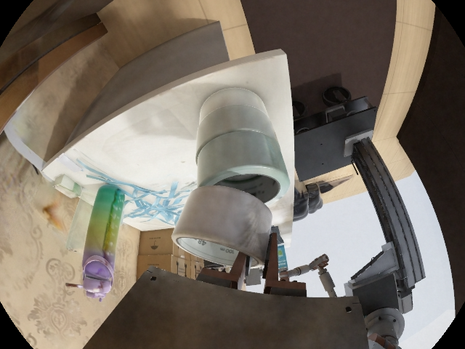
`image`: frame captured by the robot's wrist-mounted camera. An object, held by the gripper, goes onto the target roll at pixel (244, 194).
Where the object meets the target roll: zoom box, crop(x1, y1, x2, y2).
crop(130, 130, 340, 340)
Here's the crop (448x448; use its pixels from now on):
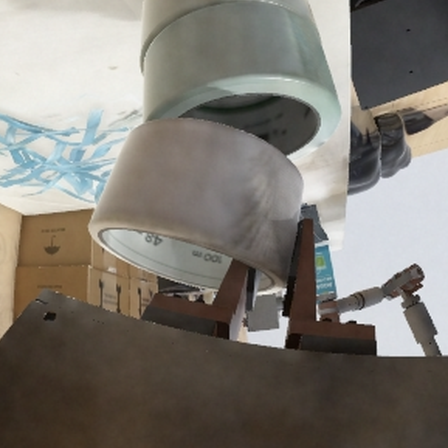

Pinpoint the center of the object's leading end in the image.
[212, 173]

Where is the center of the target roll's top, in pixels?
[243, 137]

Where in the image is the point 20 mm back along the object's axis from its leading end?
[201, 209]

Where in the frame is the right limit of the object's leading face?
[303, 188]

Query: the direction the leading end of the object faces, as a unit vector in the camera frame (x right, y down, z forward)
[0.24, -0.75, 0.62]

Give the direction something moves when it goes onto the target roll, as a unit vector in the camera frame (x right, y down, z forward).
[-0.09, -0.83, 0.56]

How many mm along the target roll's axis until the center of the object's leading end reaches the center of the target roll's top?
19.8 mm

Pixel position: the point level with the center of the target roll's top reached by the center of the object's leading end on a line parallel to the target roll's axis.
[208, 137]

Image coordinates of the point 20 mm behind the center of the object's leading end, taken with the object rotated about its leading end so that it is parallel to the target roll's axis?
[215, 212]

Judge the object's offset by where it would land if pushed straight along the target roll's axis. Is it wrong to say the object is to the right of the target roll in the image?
Yes

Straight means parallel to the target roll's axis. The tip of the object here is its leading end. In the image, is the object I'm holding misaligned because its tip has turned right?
Yes

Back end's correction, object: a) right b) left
a

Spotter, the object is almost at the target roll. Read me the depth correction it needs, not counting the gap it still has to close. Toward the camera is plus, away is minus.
-3.8 mm

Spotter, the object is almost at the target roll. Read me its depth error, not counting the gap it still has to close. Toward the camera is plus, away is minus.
+3.8 mm

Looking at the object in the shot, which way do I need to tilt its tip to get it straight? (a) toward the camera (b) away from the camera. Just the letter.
a

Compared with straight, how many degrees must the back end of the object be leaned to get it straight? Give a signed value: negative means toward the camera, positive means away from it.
+7°

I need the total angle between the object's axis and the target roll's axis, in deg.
20
